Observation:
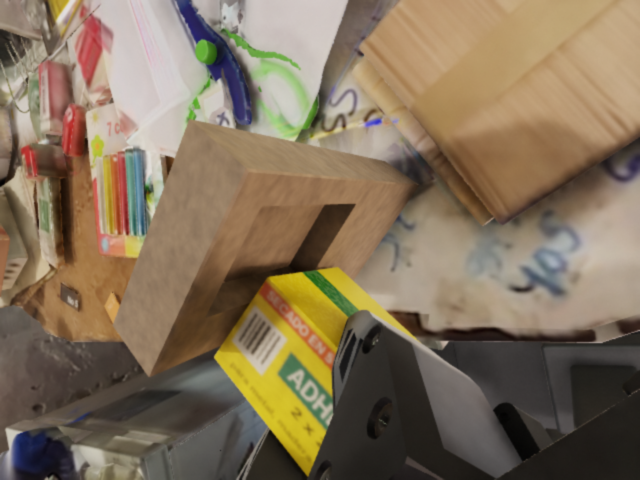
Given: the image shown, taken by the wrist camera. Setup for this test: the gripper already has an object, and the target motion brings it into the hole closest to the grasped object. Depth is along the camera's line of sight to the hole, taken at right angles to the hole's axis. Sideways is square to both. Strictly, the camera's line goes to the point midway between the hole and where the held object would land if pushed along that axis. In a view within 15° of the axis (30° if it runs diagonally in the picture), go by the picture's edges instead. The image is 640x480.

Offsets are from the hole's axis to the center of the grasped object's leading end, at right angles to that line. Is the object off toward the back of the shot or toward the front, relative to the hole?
Toward the back
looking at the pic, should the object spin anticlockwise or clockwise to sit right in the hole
anticlockwise
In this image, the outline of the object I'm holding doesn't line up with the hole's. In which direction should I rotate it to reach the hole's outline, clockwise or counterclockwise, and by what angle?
Counterclockwise, 6.7°.
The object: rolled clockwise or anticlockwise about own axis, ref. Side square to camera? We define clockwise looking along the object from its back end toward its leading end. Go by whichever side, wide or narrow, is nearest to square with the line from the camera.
Anticlockwise
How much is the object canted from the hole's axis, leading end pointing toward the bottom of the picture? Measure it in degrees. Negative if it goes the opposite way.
+0.3
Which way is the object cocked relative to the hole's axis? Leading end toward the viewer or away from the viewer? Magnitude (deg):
Away, 0.8°
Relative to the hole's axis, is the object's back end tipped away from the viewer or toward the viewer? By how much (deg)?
Toward, 0.8°
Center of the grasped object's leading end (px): x=281, y=305
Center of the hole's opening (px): x=289, y=254
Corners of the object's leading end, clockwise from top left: x=265, y=274, x=335, y=265, x=292, y=327, x=212, y=357
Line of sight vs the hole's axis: 66.1°
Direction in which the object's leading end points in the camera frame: [-0.70, -0.60, 0.38]
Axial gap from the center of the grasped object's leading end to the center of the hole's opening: 1 mm
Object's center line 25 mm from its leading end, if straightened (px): x=322, y=347
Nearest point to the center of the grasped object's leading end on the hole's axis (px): x=291, y=256
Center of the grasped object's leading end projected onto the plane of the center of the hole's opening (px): x=279, y=304
